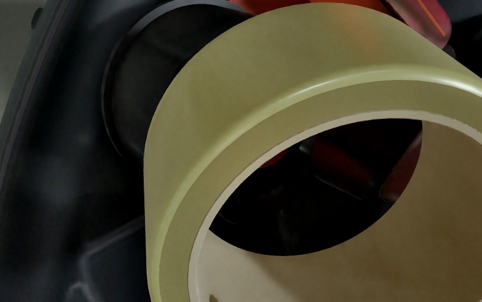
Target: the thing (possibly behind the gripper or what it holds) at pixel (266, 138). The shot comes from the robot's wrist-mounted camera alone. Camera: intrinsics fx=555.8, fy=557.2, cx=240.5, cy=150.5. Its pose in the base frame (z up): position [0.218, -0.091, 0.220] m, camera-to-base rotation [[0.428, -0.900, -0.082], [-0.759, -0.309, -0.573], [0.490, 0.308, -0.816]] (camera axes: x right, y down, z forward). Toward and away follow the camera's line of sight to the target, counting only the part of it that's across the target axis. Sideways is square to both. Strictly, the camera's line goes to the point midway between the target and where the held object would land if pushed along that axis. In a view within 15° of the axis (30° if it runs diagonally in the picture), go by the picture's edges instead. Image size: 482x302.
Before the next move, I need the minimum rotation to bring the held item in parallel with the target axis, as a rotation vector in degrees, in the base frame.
[12, 18, 0]

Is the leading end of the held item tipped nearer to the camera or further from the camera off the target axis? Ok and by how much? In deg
11 degrees further

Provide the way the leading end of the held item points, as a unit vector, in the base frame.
[0.30, -0.21, -0.93]

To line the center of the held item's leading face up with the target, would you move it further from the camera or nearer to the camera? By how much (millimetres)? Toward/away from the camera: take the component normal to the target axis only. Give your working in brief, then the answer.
Leading end at (304, 159), target at (266, 138)
Gap along the axis ≈ 22.8 mm
Pushed straight on, it lands at (265, 138)
Its miss has a component of 1.1 px nearer to the camera
Scale that way ≈ 2.33 px/mm
Offset = 1.1 / 2.33 = 0.5 mm
So: 0.5 mm further

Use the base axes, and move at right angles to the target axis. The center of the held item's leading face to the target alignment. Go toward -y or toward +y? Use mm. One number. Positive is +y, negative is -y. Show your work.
Move toward the bottom of the picture ≈ -0.1 mm, along [-1.00, 0.07, 0.00]
Move further from the camera ≈ 0.5 mm, along [-0.07, -1.00, 0.00]
y: -0.1 × 0.07 + 0.5 × -1.0 = -0.5 mm
So: -0.5

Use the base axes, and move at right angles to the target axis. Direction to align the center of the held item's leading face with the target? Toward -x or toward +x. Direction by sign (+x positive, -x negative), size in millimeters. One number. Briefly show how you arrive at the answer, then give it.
Move toward the bottom of the picture ≈ -0.1 mm, along [-1.00, 0.07, 0.00]
Move further from the camera ≈ 0.5 mm, along [-0.07, -1.00, 0.00]
x: -0.1 × -1.0 + 0.5 × -0.07 = 0.1 mm
So: 0.1

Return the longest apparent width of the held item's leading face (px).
321

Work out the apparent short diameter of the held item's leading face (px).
265

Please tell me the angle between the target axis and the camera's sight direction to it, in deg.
37

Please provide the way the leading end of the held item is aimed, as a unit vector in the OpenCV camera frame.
[-0.17, -0.50, 0.85]

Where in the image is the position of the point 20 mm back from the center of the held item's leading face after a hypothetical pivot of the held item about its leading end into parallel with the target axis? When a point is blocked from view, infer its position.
(346, 182)
